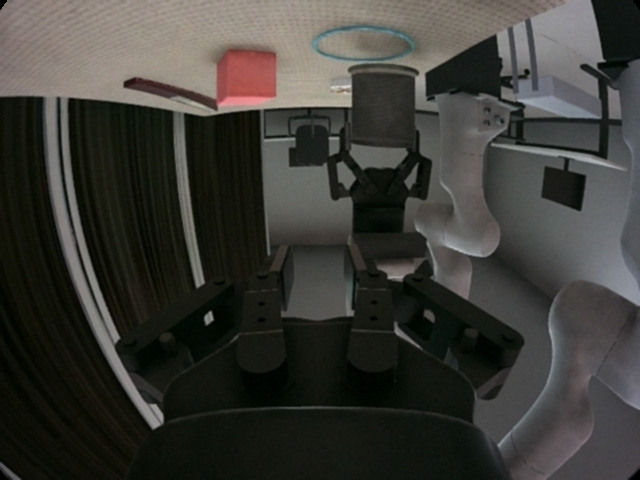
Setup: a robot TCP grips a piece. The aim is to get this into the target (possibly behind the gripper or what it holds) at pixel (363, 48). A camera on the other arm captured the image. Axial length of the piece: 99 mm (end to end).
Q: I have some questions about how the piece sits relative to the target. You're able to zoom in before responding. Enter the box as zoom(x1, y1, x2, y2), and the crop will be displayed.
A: zoom(230, 0, 490, 260)
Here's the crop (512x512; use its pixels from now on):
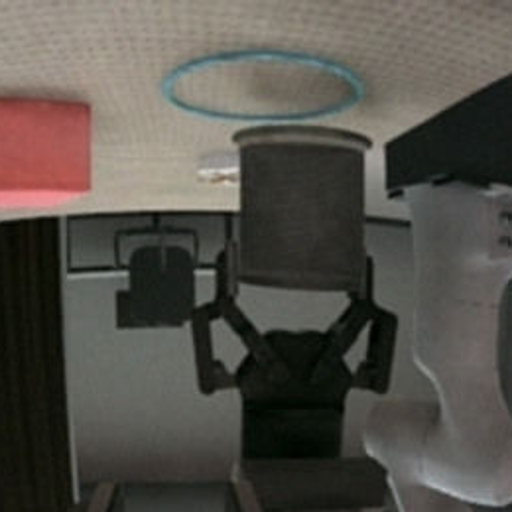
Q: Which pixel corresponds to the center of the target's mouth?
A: [262, 94]
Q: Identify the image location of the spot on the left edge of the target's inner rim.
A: [170, 98]
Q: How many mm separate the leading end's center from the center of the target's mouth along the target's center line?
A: 31.8 mm
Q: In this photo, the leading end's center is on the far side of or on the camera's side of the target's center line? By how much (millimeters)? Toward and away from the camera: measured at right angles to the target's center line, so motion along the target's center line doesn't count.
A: Hard to tell from this view: probably between 12.0 mm to the camera's side and 4.0 mm to the far side. I'd look again from closer, or from another side.
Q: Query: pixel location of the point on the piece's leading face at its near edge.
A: [304, 124]
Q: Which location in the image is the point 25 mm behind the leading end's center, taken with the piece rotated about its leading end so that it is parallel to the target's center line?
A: [303, 172]
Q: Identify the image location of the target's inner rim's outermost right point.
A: [356, 97]
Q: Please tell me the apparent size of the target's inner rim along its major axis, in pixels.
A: 189
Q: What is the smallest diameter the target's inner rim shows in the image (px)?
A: 61
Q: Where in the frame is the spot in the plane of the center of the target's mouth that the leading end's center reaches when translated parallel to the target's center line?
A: [300, 92]
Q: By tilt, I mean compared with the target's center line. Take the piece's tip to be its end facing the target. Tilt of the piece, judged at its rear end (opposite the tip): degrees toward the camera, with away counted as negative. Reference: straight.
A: -7°
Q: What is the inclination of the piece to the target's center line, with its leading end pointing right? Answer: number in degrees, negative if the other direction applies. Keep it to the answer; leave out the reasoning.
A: +1
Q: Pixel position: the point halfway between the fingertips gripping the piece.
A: [295, 237]
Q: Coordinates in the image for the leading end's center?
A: [302, 136]
